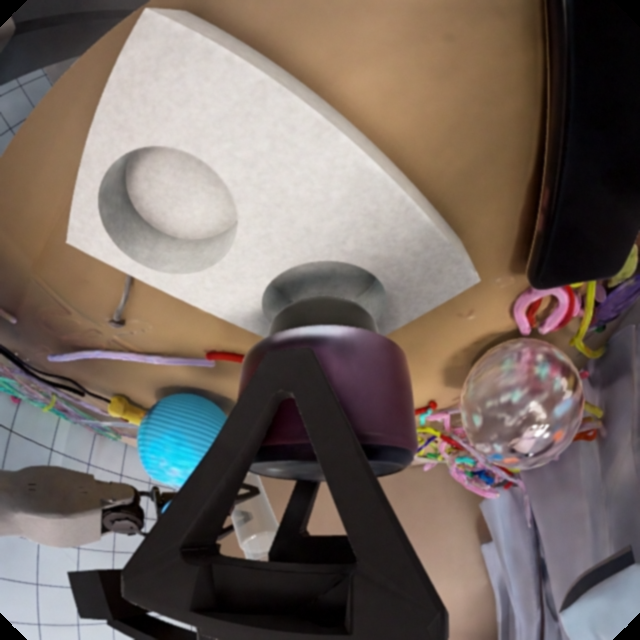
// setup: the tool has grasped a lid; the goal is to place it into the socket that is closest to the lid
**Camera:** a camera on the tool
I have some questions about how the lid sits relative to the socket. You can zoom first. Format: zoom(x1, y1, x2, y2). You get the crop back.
zoom(230, 180, 490, 440)
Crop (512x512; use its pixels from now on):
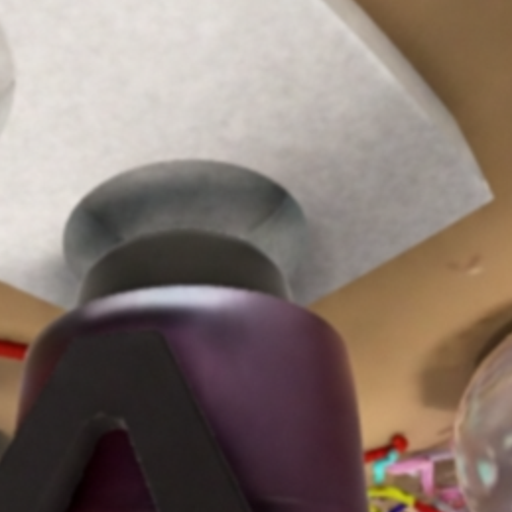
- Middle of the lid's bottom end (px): [183, 289]
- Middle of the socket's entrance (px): [185, 251]

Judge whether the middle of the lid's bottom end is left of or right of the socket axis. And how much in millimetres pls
Left, 0.8 mm
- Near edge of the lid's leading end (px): [181, 223]

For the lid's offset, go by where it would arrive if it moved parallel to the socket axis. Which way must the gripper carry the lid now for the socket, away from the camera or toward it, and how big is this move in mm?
Toward the camera, 10.2 mm.

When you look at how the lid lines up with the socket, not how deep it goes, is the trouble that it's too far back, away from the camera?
Yes
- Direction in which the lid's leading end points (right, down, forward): [0.00, -0.80, 0.59]
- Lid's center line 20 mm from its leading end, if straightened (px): [184, 365]
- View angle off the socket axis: 51°
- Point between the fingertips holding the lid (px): [172, 420]
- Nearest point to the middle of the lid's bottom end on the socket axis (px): [185, 262]
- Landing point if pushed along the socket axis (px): [182, 278]
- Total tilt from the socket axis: 1°
